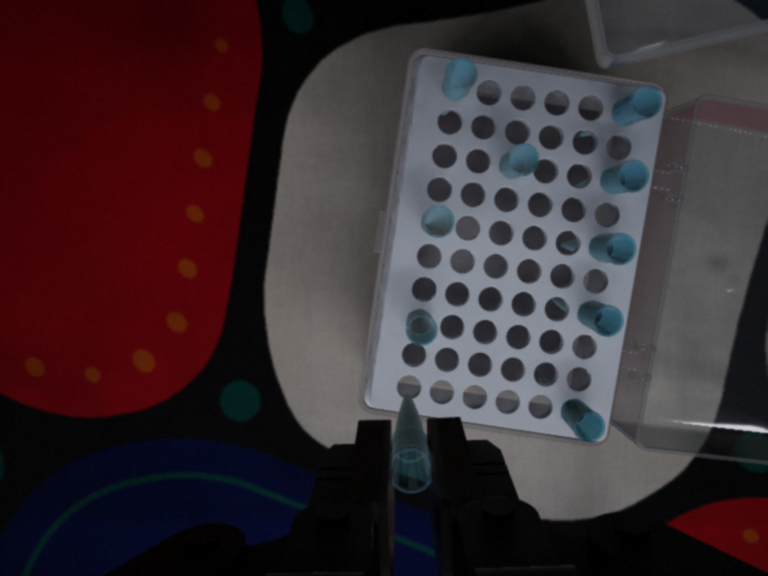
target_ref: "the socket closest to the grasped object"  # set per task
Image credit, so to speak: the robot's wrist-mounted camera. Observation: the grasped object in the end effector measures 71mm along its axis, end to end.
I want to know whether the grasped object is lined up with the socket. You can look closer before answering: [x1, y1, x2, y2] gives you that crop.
[350, 340, 450, 440]
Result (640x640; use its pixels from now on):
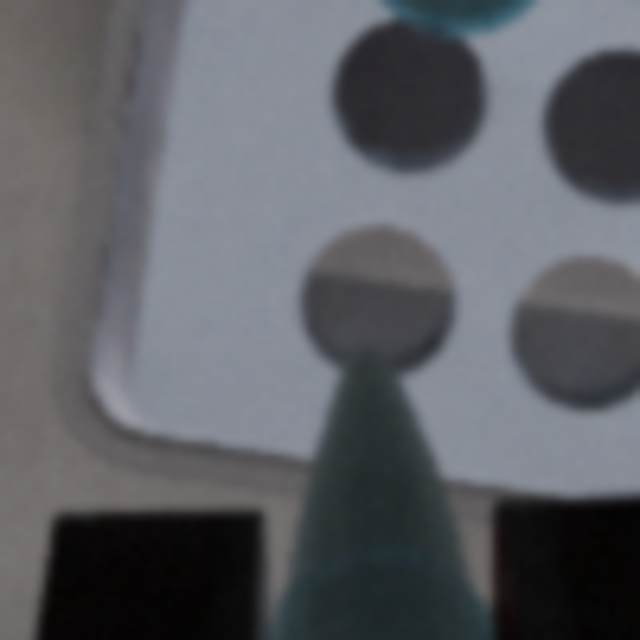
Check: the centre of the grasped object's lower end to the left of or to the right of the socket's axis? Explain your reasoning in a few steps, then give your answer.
Leading end at (367, 359), socket at (378, 300)
Gap along the axis ≈ 20.6 mm
Pushed straight in, it lands at (357, 267)
Its miss has a component of 21.6 px to the left
Scale that way ≈ 20.14 px/mm
Offset = 21.6 / 20.14 = 1.1 mm
=> Left
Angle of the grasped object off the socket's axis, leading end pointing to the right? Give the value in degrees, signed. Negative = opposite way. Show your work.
Leading end at (367, 359)
30 mm back along its center line: (375, 514)
If it were straight, that would be at (386, 528)
The difference has a component of 11.2 px to the left
At about 25.62 px/mm, that's 11.2 / 25.62 = 0.4 mm
Its tail end leans asin(0.4 / 30) = 1° that way, so its leading end points to the right
=> 1
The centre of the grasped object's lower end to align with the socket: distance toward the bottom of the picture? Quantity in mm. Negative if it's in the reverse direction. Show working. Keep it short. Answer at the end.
Leading end at (367, 359), socket at (378, 300)
Gap along the axis ≈ 20.6 mm
Pushed straight in, it lands at (357, 267)
Its miss has a component of 33.5 px toward the top of the picture
Scale that way ≈ 19.88 px/mm
Offset = 33.5 / 19.88 = 1.7 mm
=> 1.7
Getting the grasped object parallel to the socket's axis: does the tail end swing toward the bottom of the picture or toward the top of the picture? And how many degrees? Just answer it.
Down, 1 deg
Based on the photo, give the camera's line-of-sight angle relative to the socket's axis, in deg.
12 deg
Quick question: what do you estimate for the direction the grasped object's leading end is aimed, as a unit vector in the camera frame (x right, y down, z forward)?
[0.02, -0.06, 1.00]
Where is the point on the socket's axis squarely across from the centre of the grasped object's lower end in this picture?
(391, 395)
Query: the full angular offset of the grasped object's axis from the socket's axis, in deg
1 deg
